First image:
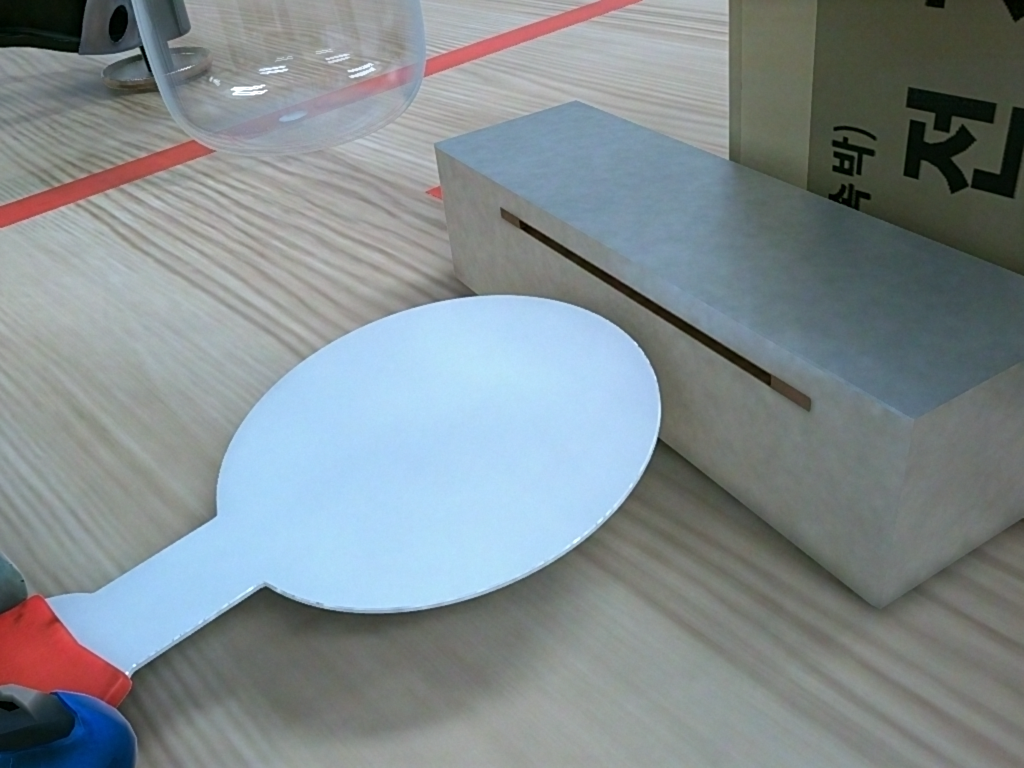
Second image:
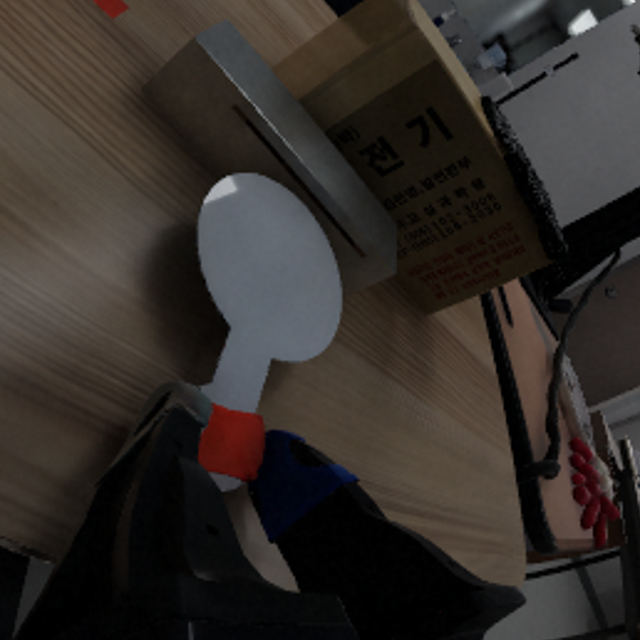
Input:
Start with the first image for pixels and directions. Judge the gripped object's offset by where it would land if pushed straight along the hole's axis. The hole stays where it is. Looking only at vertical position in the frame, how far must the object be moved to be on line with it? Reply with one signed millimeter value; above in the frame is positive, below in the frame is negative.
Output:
+3.4 mm
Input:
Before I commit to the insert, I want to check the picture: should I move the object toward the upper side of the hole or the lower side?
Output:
Move it toward the upper side in the picture.
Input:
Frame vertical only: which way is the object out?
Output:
Toward the bottom
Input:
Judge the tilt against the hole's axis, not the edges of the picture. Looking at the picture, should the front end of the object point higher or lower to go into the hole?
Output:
lower
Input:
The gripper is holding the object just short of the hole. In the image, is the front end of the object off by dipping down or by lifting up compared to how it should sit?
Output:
up
